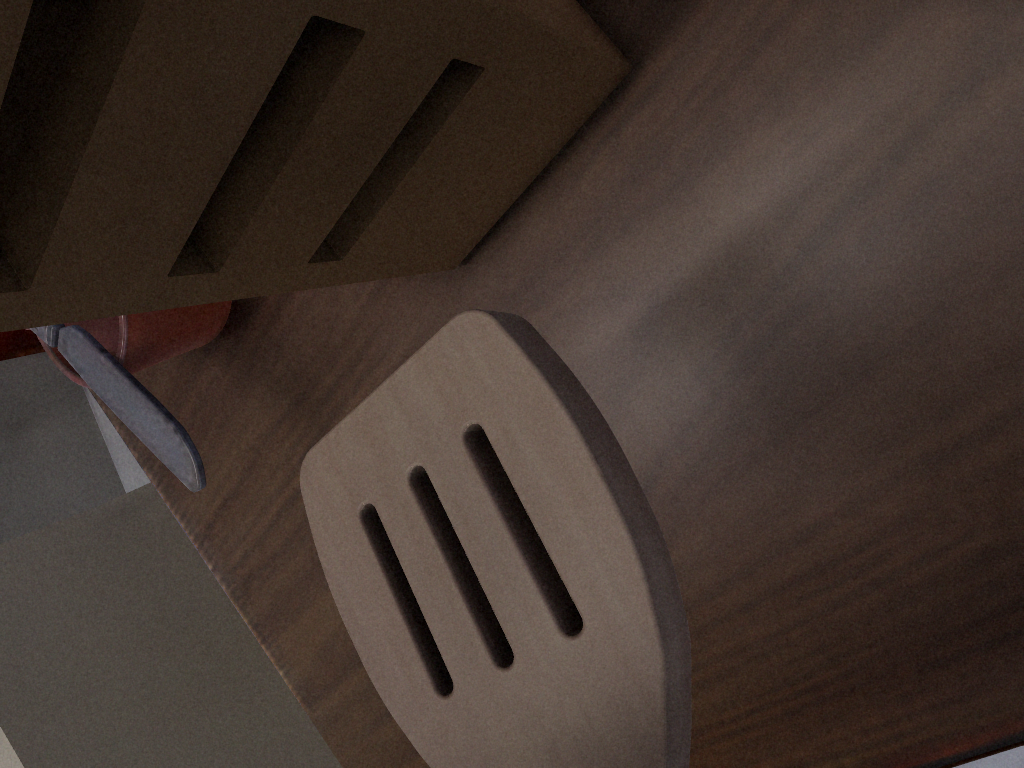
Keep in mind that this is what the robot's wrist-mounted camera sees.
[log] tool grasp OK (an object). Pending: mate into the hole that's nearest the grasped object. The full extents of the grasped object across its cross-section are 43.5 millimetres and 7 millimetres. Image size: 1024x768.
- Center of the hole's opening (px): [257, 165]
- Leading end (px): [391, 388]
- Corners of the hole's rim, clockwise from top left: [312, 14], [366, 31], [218, 272], [166, 277]
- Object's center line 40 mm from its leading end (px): [540, 694]
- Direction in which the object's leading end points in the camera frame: [-0.46, -0.83, 0.31]
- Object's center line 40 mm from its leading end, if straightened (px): [584, 656]
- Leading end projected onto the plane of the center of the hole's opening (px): [237, 173]
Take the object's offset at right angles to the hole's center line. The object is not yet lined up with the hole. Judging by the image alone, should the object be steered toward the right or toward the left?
Toward the right
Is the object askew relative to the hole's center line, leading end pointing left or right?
Right
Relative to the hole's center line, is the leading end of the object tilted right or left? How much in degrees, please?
Right, 9°
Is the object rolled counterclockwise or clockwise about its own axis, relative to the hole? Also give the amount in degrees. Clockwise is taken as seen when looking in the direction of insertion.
Clockwise, 3°
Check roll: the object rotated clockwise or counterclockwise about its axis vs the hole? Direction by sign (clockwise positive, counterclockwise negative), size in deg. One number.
+3
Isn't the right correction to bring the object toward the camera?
No
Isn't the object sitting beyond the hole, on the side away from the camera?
No
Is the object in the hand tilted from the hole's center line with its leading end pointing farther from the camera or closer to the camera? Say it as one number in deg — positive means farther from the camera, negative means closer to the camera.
+9
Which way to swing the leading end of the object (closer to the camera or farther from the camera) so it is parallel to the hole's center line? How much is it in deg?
Closer, 9°
